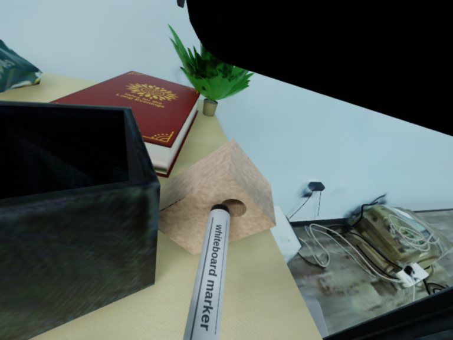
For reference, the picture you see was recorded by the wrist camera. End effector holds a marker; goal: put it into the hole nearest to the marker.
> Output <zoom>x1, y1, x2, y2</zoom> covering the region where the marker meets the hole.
<zoom>160, 190, 280, 310</zoom>
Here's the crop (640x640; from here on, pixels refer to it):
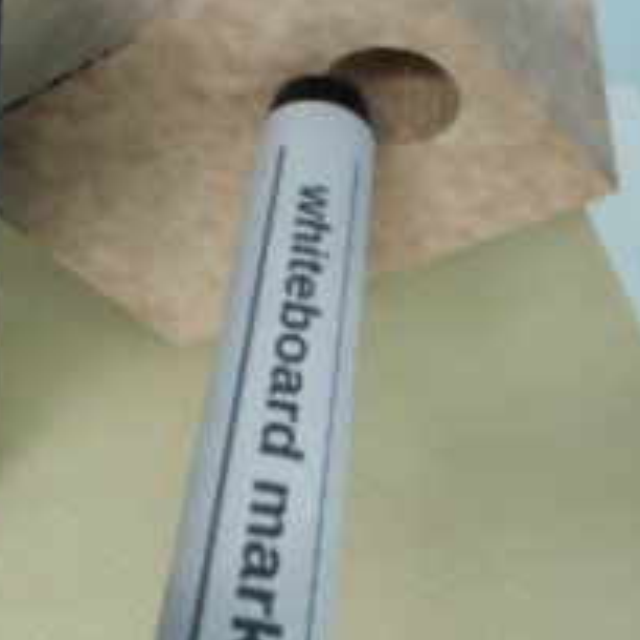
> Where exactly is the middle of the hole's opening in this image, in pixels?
(389, 98)
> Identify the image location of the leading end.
(322, 104)
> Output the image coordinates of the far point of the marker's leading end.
(318, 137)
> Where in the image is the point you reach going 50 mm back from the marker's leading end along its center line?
(268, 467)
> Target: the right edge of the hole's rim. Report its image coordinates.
(460, 108)
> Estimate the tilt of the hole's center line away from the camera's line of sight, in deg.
48 degrees
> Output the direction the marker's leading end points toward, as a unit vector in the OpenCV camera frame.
[0.09, -0.59, 0.80]
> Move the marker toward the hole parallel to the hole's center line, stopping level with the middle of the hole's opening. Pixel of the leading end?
(323, 97)
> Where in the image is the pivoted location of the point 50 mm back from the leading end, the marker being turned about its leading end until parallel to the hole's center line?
(260, 466)
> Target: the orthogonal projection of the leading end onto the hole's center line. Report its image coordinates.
(388, 106)
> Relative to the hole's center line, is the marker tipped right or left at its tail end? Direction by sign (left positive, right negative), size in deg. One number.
-1
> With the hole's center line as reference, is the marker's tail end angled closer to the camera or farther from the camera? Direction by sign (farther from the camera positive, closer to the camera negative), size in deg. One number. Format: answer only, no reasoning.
0
